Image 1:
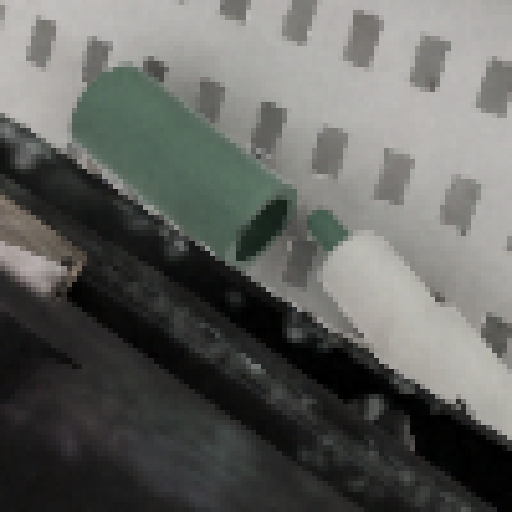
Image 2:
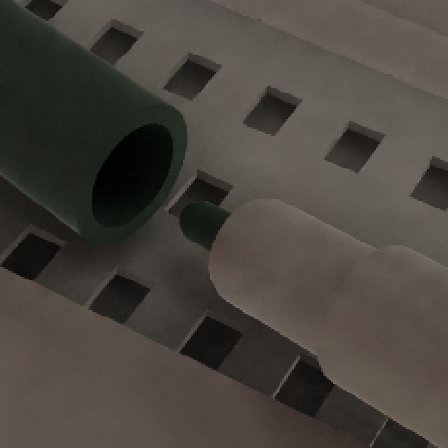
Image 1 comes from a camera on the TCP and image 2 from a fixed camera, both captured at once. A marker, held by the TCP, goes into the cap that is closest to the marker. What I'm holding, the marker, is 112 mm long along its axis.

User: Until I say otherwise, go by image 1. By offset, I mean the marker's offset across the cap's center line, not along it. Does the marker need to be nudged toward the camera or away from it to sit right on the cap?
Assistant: Toward it
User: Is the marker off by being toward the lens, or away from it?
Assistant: Away from the lens, 3.1 mm.
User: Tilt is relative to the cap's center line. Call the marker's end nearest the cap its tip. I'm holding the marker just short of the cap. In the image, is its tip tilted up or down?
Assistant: Up
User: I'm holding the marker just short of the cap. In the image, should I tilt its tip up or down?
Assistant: Down
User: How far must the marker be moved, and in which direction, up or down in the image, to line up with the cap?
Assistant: 5.8 mm down
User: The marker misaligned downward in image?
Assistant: No
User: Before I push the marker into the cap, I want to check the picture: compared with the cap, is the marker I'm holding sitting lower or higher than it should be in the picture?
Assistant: higher
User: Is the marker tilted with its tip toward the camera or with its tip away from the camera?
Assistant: It's tilted 11.0° with its tip away from the camera.
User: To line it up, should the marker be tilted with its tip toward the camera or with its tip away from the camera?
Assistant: Tilt it 11.0° with its tip toward the camera.
